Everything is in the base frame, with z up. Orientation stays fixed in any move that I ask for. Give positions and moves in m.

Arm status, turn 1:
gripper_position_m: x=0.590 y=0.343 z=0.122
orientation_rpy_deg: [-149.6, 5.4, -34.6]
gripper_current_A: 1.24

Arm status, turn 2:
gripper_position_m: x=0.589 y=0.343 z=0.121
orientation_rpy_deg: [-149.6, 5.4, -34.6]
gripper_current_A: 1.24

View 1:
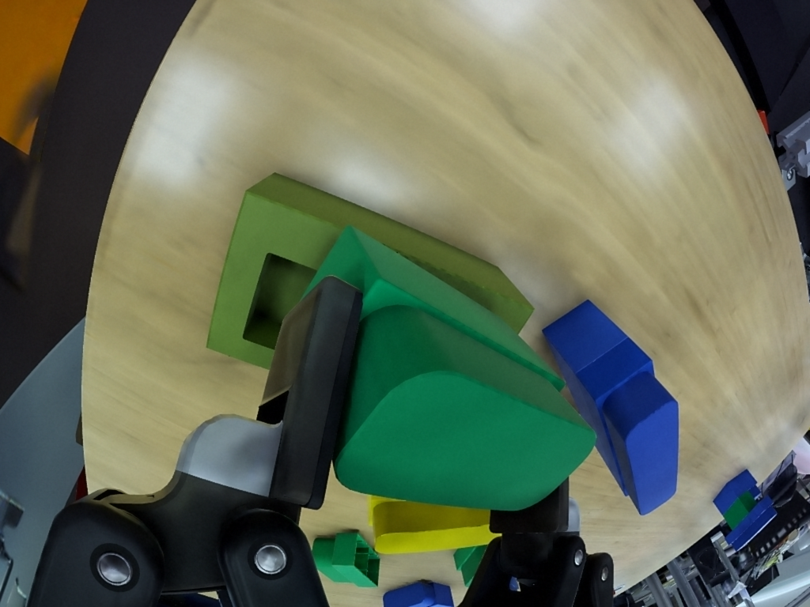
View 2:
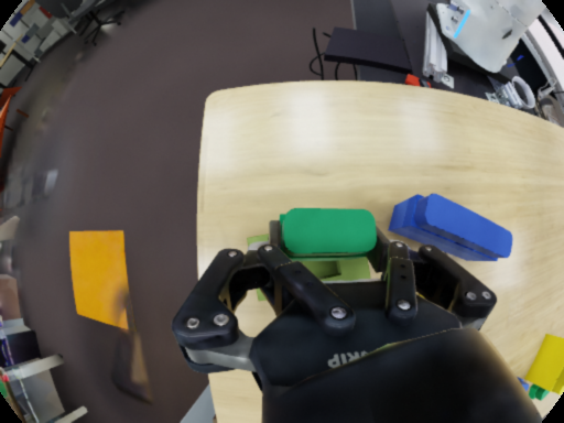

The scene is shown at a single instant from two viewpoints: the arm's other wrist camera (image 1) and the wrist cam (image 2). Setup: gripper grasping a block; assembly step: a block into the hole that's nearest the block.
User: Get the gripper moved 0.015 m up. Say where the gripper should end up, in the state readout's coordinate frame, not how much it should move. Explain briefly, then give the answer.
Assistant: Now at x=0.589 y=0.343 z=0.121
Move by x=0.000 y=0.000 z=0.015
x: 0.589 + 0.000 = 0.589
y: 0.343 + 0.000 = 0.343
z: 0.121 + 0.015 = 0.136
Final answer: x=0.589 y=0.343 z=0.136

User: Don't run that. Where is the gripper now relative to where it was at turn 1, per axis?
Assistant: x=-0.001 y=0.000 z=-0.001

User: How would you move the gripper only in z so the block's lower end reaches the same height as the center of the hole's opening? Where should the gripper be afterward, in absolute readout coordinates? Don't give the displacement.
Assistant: x=0.589 y=0.343 z=0.112
